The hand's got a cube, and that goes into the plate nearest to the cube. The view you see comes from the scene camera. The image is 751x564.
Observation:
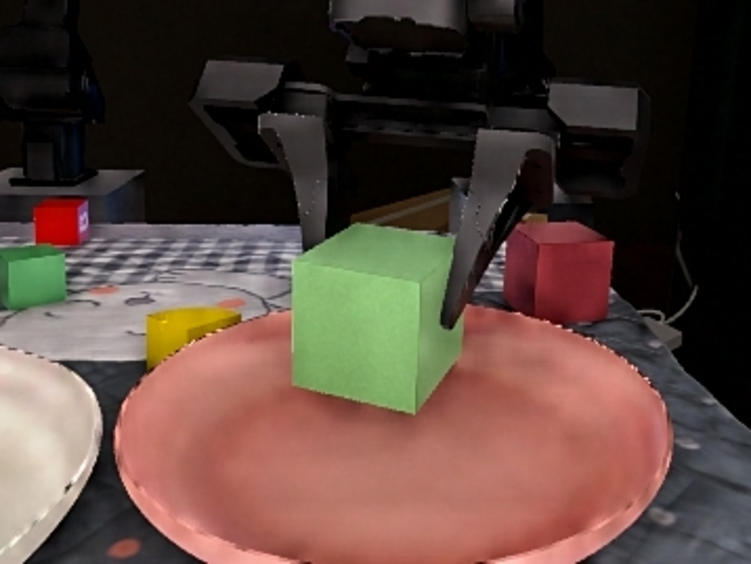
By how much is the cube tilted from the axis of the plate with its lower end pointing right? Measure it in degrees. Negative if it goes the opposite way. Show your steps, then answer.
Lower end at (381, 368)
30 mm back along its center line: (383, 297)
If it were straight, that would be at (384, 295)
The difference has a component of 0.7 px left
At about 2.61 px/mm, that's 0.7 / 2.61 = 0.3 mm
Its top leans asin(0.3 / 30) = 1° that way, so its lower end points right
So: 1
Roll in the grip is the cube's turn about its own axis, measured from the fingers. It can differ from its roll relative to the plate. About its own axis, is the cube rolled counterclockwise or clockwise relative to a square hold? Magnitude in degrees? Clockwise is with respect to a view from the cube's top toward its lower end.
9° clockwise
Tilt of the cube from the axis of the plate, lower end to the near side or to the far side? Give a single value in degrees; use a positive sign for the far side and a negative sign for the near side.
4
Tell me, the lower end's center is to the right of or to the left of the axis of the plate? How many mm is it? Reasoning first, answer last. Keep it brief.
Lower end at (381, 368), plate at (405, 387)
Gap along the axis ≈ 2.2 mm
Pushed straight in, it lands at (381, 373)
Its miss has a component of 24.3 px left
Scale that way ≈ 2.6 px/mm
Offset = 24.3 / 2.6 = 9.3 mm
So: 9.3 mm left
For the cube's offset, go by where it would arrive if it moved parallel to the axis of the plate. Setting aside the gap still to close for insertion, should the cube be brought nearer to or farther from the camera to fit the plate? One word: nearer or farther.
nearer
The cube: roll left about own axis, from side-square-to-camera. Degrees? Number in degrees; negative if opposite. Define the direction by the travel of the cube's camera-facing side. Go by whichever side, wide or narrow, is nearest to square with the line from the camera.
25
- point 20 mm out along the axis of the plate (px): (407, 337)
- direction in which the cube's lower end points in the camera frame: [-0.05, 0.97, 0.22]
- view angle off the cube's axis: 61°
